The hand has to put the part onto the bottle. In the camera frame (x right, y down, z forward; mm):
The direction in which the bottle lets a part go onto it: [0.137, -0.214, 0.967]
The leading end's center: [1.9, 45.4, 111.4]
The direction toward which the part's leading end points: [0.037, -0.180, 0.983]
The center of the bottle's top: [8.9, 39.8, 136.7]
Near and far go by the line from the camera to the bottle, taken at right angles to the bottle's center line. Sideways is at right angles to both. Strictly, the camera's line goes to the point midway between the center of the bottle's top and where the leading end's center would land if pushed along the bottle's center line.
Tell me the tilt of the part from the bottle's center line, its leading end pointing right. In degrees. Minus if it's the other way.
-5.4
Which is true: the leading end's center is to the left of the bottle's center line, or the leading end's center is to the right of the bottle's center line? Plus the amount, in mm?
3 mm left
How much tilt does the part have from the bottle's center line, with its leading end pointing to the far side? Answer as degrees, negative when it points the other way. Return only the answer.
2.9
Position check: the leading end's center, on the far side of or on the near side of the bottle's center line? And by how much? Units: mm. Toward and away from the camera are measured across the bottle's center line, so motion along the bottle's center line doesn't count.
0 mm
